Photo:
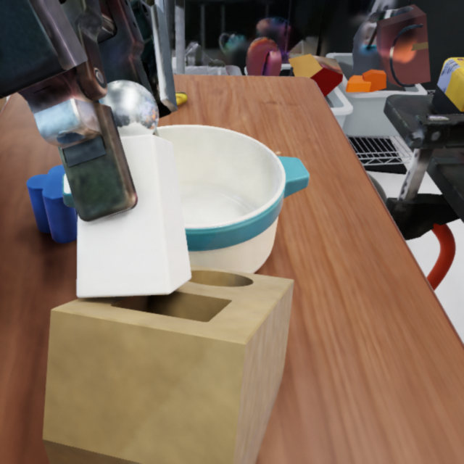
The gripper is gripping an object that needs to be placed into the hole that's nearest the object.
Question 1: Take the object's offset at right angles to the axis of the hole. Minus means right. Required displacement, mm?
-14.6 mm
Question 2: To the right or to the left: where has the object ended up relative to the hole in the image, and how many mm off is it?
To the left, 14.6 mm
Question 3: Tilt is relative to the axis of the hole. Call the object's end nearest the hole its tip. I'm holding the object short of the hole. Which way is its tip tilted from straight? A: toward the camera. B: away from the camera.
A
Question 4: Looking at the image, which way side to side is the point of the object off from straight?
Right
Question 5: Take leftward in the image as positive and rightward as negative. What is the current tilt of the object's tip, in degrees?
-9°
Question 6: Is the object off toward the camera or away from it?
away
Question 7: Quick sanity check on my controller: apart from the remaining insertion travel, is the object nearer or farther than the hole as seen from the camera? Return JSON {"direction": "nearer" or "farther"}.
{"direction": "farther"}
